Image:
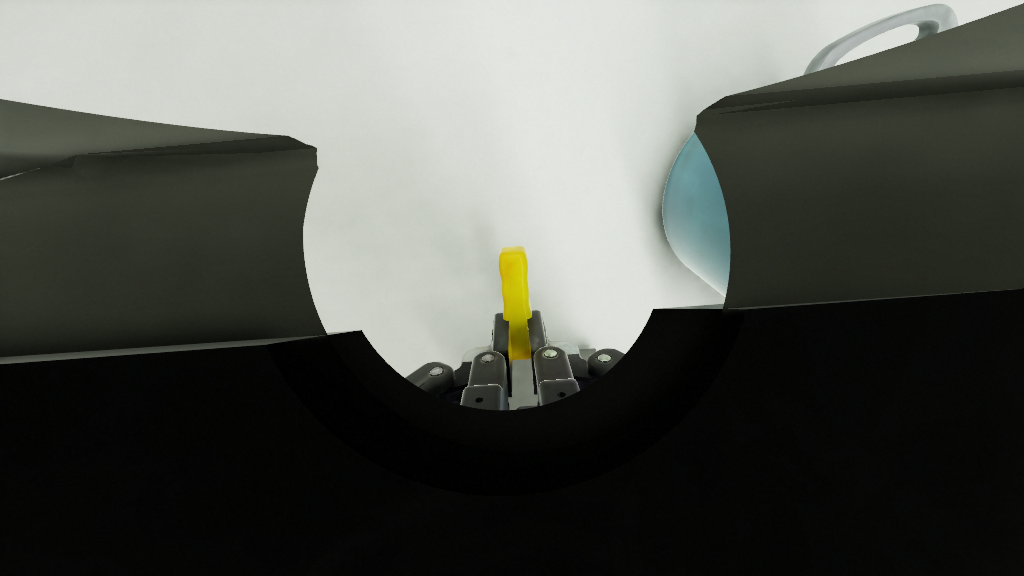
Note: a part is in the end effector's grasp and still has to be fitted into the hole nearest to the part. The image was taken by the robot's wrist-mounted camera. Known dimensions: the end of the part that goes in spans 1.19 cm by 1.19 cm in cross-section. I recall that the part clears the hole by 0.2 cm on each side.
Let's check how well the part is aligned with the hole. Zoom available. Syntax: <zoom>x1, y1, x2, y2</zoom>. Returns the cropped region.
<zoom>390, 240, 630, 480</zoom>
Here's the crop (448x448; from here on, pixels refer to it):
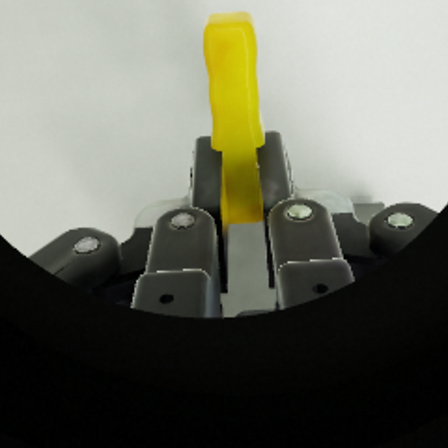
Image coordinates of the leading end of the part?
(244, 215)
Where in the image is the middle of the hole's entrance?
(263, 329)
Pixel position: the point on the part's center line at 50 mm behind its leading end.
(229, 30)
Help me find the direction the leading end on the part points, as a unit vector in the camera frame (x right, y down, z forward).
[0.08, 0.91, 0.40]
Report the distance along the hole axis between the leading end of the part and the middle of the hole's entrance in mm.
35 mm
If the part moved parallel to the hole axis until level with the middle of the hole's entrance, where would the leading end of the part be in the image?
(253, 321)
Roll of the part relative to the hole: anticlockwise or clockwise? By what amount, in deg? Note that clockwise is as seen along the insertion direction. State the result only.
Clockwise, 1°
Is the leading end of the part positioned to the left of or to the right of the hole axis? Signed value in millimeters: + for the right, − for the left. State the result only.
-2
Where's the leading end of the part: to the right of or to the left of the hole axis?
Left
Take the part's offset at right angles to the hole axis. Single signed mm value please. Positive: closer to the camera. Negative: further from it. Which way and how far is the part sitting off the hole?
-3
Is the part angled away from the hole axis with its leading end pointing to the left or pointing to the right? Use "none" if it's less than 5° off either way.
none
